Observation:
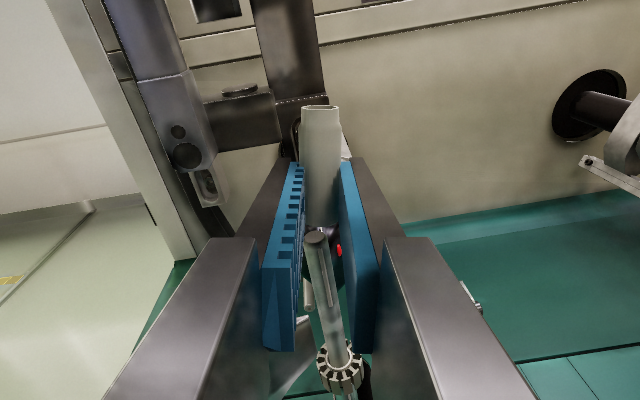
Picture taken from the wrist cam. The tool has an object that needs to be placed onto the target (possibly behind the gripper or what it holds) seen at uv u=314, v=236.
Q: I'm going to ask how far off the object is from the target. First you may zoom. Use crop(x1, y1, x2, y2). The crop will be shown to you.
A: crop(220, 130, 380, 290)
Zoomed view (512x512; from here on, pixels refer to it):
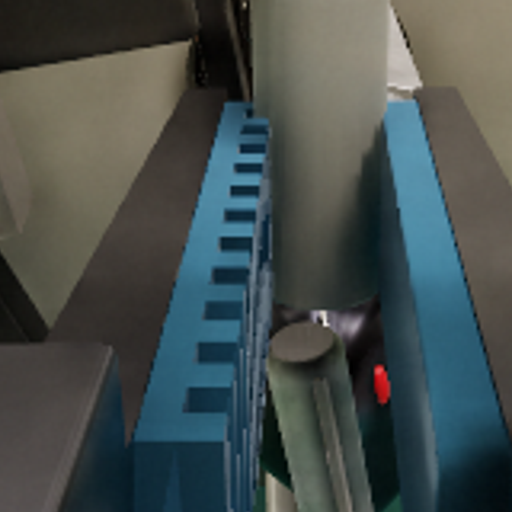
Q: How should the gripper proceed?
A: Swing the object's top 9° left and 7° toward the camera, pivoting on its leading end. Shift the object 2.6 mm left. Then slide it straight on.
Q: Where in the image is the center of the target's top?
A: (301, 340)
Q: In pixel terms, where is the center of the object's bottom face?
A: (320, 284)
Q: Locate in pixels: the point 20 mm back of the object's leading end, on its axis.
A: (320, 62)
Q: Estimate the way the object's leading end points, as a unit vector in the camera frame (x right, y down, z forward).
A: [0.00, 0.92, 0.39]
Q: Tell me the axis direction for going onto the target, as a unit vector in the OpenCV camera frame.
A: [0.15, 0.85, 0.50]
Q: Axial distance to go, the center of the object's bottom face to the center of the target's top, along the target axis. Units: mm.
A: 5.6 mm
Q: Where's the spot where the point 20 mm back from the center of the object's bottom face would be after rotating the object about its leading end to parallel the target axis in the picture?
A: (282, 75)
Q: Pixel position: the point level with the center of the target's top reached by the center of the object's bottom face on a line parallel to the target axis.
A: (330, 334)
